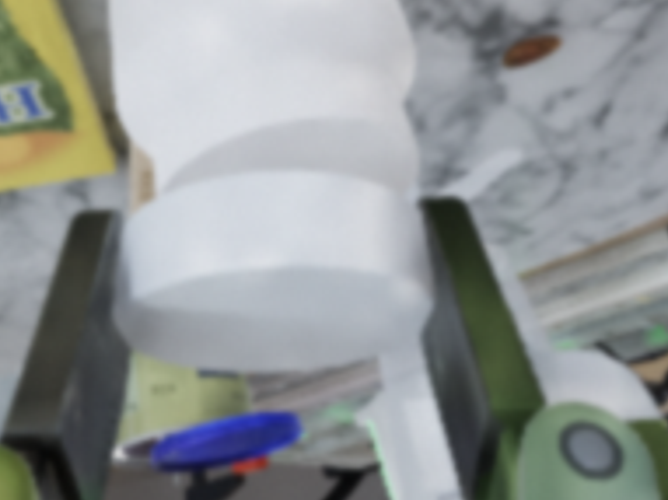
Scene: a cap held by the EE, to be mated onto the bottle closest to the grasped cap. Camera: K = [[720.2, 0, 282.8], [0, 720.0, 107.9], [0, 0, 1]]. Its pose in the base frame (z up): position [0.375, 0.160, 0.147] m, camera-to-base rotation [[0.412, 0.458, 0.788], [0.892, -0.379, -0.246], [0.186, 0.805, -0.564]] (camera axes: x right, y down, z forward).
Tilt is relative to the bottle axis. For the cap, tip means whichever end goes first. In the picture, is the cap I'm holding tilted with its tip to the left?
No
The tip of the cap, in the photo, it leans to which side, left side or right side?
right
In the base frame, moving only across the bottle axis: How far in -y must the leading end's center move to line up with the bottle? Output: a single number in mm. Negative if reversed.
-5
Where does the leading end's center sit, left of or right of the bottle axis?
left
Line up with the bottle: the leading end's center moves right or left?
right
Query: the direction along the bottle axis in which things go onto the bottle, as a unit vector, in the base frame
[0.00, 0.00, -1.00]
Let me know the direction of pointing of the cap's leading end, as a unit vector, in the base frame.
[0.06, 0.13, -0.99]
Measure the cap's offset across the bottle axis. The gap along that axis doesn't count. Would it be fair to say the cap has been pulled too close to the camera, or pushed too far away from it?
pushed
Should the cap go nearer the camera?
Yes
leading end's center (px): x=274, y=246
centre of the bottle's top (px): x=291, y=194
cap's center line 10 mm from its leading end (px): x=277, y=309
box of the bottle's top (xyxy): [157, 117, 420, 252]
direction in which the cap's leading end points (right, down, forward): [-0.05, -0.82, 0.57]
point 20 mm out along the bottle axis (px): x=319, y=319
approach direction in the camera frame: [-0.19, -0.80, 0.56]
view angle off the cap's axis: 65.9°
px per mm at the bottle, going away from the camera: 3.0
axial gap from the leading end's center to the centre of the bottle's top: 6 mm
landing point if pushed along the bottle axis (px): x=267, y=211
